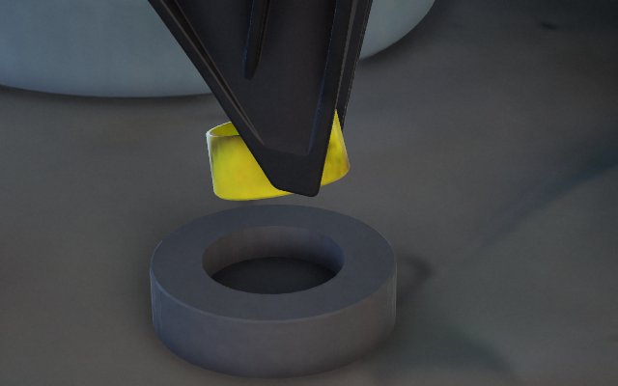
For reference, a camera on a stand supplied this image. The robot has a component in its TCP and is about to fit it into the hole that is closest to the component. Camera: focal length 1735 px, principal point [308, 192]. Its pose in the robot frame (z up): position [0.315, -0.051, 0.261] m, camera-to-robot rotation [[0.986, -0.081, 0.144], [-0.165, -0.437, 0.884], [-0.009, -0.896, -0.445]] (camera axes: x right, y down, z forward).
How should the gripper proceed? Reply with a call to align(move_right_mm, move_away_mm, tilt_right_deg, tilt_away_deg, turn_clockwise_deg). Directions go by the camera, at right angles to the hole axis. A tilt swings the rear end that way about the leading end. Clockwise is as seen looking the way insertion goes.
align(-3.2, 9.7, 9, -15, 0)

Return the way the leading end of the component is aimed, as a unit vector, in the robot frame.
[0.13, -0.28, -0.95]

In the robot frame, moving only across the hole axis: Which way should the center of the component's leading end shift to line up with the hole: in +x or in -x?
-x

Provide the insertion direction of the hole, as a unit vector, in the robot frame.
[0.00, 0.00, -1.00]

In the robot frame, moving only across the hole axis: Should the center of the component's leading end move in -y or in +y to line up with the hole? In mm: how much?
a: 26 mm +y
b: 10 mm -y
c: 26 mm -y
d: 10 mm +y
d
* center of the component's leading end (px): [282, 182]
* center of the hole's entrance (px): [273, 258]
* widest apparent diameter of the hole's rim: 143 px
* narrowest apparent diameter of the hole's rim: 68 px
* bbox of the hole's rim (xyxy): [201, 225, 344, 294]
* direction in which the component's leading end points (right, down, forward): [0.18, 0.96, 0.19]
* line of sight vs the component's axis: 79°
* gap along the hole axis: 29 mm
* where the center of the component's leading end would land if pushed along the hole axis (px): [284, 274]
